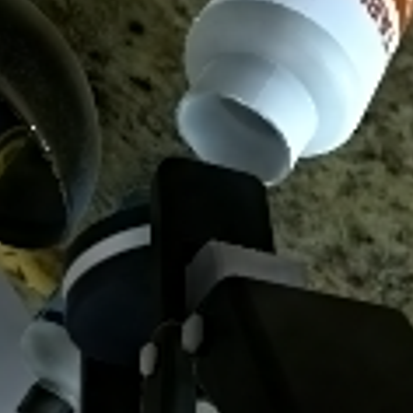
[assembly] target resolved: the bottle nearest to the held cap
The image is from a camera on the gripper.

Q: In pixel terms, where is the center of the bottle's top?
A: (232, 140)
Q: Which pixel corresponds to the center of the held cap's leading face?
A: (155, 262)
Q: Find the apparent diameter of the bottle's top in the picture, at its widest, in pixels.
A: 130 px
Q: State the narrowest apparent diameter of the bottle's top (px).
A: 75 px
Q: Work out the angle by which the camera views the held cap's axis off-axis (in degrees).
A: 55°
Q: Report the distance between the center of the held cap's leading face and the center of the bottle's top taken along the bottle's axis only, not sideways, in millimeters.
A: 42 mm
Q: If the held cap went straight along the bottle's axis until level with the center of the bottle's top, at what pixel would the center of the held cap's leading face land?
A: (243, 127)
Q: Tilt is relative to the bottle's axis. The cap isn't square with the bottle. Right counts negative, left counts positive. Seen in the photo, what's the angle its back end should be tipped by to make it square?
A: 34°
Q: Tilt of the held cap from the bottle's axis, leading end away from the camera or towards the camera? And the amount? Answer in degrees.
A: Away, 19°
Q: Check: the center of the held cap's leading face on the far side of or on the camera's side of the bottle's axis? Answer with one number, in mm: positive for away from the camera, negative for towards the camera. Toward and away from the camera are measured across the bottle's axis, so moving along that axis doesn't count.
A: -7
